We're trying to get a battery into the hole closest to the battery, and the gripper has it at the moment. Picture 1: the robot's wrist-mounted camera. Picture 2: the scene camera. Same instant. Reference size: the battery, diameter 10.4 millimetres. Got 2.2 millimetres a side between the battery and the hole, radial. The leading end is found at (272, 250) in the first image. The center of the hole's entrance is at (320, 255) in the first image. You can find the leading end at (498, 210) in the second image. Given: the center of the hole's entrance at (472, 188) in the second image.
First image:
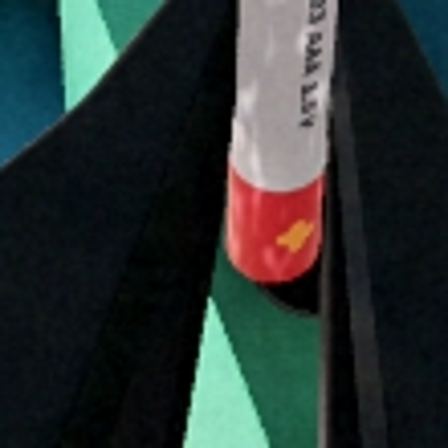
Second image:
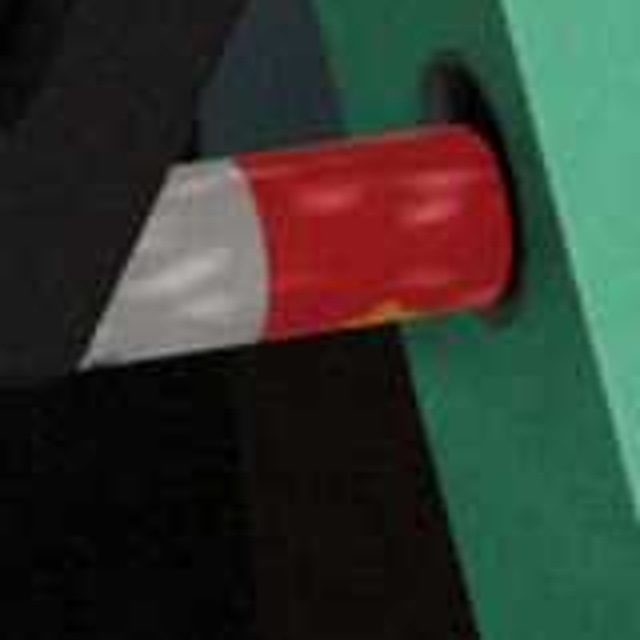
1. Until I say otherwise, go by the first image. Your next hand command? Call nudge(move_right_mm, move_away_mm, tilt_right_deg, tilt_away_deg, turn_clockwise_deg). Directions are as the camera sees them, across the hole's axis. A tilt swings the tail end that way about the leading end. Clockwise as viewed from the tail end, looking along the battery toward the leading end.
nudge(5.4, 0.1, -1, 3, 0)
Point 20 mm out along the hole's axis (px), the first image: (330, 118)
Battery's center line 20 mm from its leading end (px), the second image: (161, 262)
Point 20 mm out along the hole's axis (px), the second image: (142, 260)
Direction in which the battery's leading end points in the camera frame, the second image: [0.96, -0.14, 0.26]
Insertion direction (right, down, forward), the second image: [0.94, -0.20, 0.26]
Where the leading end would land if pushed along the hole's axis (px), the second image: (507, 208)
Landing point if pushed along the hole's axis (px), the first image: (272, 254)
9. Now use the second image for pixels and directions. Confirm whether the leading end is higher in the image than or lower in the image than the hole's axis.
Lower
